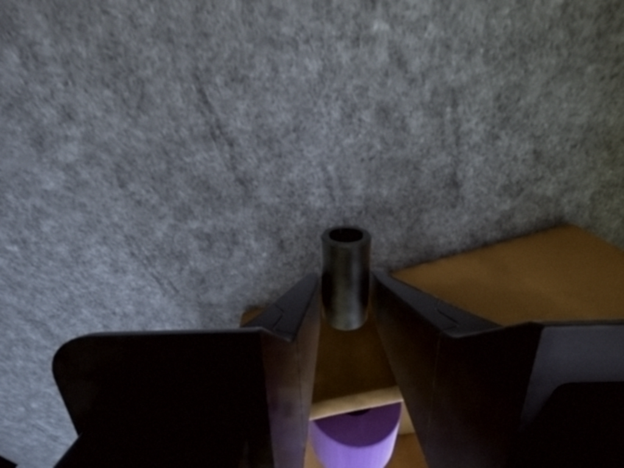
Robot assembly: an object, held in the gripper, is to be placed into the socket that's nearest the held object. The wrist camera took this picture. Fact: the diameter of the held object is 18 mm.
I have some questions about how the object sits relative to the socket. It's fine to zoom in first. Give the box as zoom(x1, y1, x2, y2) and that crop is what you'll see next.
zoom(190, 138, 520, 468)
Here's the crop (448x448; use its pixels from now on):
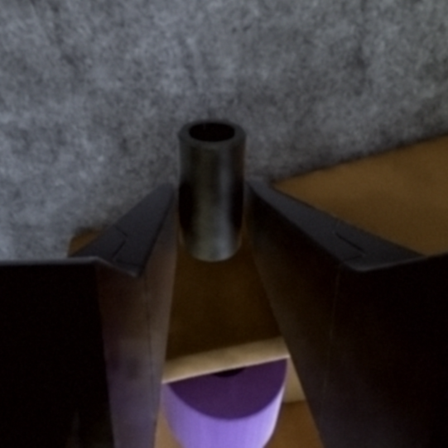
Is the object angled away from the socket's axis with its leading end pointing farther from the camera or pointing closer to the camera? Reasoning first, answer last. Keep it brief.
If it were straight, the object would be seen about 44° from end-on
It's seen about 49° from end-on
Its tail end leans 49 - 44 = 5° farther from the camera, so its leading end points closer to the camera
Answer: closer
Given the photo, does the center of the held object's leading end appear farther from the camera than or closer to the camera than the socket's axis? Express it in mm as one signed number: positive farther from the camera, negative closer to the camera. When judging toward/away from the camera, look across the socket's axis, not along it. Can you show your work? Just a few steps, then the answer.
Leading end at (210, 240), socket at (220, 345)
Gap along the axis ≈ 56.3 mm
Pushed straight in, it lands at (205, 349)
Its miss has a component of 5.6 px closer to the camera
Scale that way ≈ 2.65 px/mm
Offset = 5.6 / 2.65 = 2.1 mm
Answer: -2.1
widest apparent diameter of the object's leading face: 61 px
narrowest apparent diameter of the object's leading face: 41 px
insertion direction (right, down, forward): [0.03, 0.87, 0.49]
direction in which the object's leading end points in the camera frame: [0.04, 0.91, 0.41]
